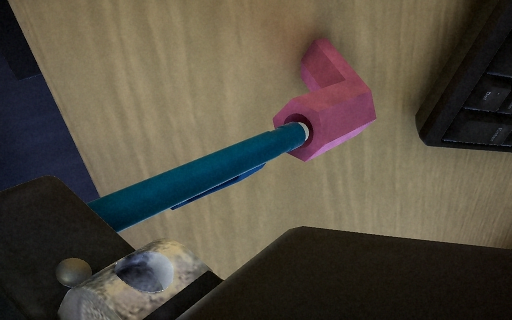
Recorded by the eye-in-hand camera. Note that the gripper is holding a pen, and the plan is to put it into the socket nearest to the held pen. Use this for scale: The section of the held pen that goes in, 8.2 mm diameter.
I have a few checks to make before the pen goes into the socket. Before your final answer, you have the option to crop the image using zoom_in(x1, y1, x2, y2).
zoom_in(220, 70, 340, 190)
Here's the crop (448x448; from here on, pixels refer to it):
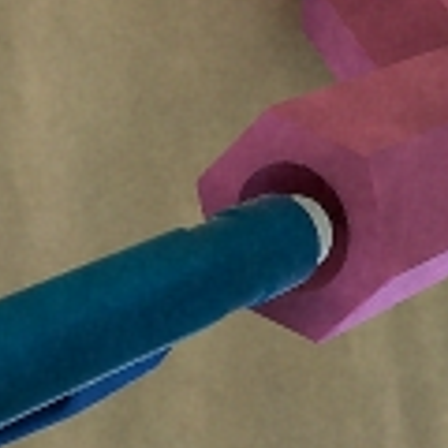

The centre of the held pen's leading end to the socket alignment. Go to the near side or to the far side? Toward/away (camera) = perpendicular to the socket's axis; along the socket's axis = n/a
far side

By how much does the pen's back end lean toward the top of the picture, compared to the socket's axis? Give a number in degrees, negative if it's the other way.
0.2

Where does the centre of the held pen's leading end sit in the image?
(303, 229)

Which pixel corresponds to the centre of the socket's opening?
(291, 228)

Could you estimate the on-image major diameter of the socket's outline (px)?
135 px

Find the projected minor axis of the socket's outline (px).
110 px

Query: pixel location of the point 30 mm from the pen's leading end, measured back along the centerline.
(87, 323)

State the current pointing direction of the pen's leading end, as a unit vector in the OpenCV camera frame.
[0.59, -0.27, 0.76]

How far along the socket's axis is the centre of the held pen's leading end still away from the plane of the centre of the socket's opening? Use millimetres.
2.1 mm

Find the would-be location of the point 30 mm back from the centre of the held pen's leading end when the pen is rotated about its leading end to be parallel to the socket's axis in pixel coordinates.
(87, 324)

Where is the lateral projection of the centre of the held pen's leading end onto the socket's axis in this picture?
(277, 233)

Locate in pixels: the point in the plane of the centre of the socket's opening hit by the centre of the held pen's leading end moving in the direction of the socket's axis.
(316, 224)
